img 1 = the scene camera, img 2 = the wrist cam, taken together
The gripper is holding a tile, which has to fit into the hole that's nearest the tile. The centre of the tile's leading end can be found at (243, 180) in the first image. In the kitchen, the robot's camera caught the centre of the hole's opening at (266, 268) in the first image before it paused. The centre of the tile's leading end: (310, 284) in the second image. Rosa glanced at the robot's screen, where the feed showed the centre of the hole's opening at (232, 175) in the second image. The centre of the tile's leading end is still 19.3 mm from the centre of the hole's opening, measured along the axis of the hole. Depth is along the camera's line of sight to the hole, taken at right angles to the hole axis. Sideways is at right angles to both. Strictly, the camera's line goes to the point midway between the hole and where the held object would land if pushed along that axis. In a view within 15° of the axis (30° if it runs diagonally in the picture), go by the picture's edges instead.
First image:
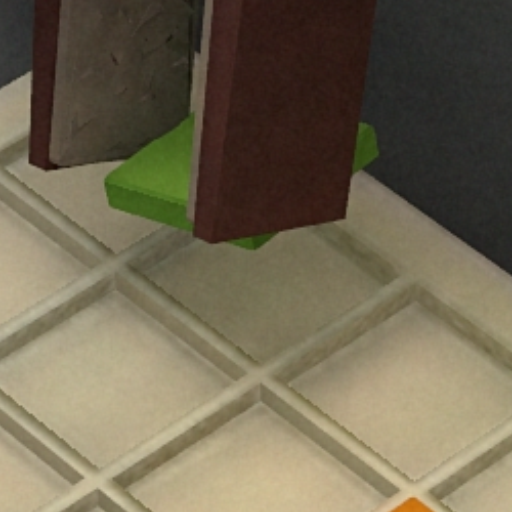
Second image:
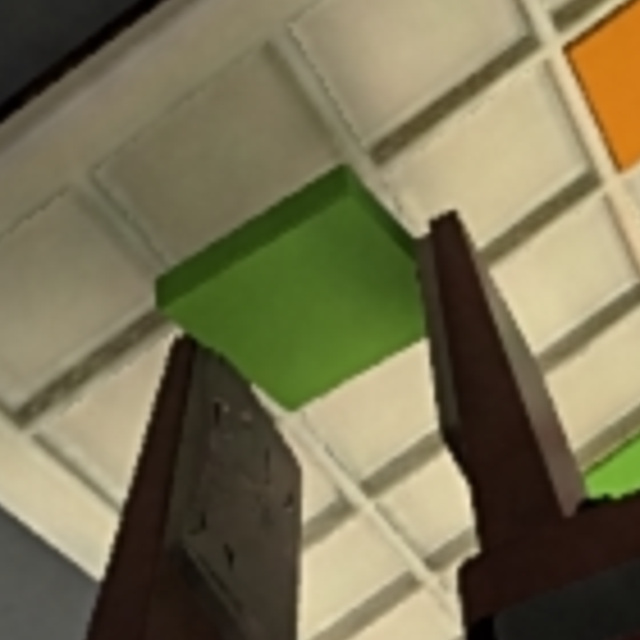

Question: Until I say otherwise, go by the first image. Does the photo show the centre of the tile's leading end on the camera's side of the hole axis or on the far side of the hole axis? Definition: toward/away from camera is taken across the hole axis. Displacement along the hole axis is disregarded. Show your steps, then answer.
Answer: The first image: leading end at (243, 180), hole at (266, 268)
The second image: leading end at (310, 284), hole at (232, 175)
Let g be the gap along the axis, d the offset away from the first image's camera, and s the offset to the right in the first image
s ≈ -3.0 mm
In the first image it looks 11.7 mm out along the axis: 0.72 g + 0.7 d = 11.7
In the second image it looks 15.4 mm out along the axis: 0.63 g - 0.5 d - 0.6 s = 15.4
Solving: g = 19.2 mm, d = -3.0 mm
Final answer: camera's side
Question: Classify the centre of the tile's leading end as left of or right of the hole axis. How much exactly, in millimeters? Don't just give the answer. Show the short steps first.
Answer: Leading end at (243, 180), hole at (266, 268)
Gap along the axis ≈ 19.3 mm
Pushed straight in, it lands at (244, 284)
Its miss has a component of 21.9 px left
Scale that way ≈ 7.36 px/mm
Offset = 21.9 / 7.36 = 3.0 mm
Final answer: 3.0 mm left
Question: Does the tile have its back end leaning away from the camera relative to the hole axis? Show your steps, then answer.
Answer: If it were straight, the tile would be seen about 47° from end-on
It's seen about 60° from end-on
Its back end leans 60 - 47 = 13° away from the camera, so its leading end points towards the camera
Final answer: yes
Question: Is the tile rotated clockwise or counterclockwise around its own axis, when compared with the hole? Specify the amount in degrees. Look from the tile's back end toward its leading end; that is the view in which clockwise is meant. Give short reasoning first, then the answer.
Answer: Across its leading end, its midline runs from (179, 228) to (306, 133)
Matched to the hole, that would run from (169, 224) to (316, 136)
So it's rolled about 9° counterclockwise
Final answer: 9° counterclockwise
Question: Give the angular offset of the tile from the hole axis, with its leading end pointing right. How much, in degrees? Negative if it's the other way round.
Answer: 10
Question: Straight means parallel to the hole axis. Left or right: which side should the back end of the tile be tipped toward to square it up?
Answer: Right
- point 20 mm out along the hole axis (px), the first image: (266, 160)
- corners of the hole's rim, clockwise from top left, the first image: (127, 262), (272, 173), (405, 273), (259, 367)
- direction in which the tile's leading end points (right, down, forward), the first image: [0.17, 0.84, 0.52]
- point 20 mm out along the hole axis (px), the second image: (295, 267)
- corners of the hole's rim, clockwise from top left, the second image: (86, 170), (273, 36), (363, 179), (196, 299)
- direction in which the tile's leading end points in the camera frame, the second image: [-0.14, -0.70, 0.70]
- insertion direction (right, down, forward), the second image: [-0.39, -0.57, 0.73]
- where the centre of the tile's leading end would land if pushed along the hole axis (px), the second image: (250, 195)
